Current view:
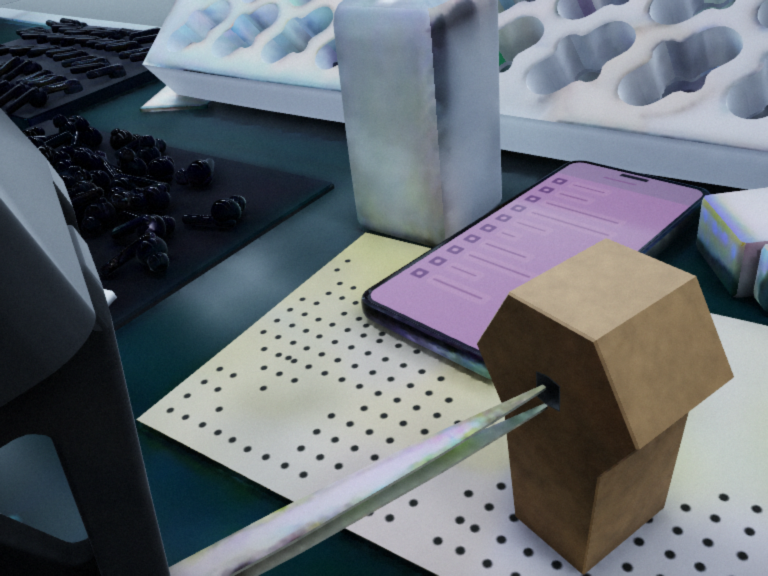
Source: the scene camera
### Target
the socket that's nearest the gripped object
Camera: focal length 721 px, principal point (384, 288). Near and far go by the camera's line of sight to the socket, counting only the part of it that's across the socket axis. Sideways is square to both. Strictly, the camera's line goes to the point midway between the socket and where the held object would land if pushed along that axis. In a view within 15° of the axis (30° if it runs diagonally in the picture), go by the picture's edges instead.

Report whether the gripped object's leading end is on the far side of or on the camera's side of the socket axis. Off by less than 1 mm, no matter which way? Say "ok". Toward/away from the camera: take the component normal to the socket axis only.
ok
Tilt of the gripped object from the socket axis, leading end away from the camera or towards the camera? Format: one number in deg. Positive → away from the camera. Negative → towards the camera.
-7
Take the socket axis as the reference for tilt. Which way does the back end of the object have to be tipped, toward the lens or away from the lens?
Toward the lens
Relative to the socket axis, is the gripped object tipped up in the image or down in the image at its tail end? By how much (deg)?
5 degrees up
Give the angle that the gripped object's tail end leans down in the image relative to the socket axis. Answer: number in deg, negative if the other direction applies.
-5
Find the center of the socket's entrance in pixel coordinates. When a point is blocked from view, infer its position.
(548, 391)
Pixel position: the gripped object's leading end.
(545, 396)
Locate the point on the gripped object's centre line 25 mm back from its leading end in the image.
(451, 445)
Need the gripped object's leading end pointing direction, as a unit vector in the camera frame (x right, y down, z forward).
[0.87, -0.37, 0.31]
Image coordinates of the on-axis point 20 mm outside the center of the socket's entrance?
(482, 434)
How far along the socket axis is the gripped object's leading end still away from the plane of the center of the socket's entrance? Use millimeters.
1 mm
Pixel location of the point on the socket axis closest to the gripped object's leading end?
(543, 394)
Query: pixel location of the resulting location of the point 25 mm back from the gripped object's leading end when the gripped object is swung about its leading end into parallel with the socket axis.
(461, 451)
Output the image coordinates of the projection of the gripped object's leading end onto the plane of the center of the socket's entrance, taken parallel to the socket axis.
(550, 393)
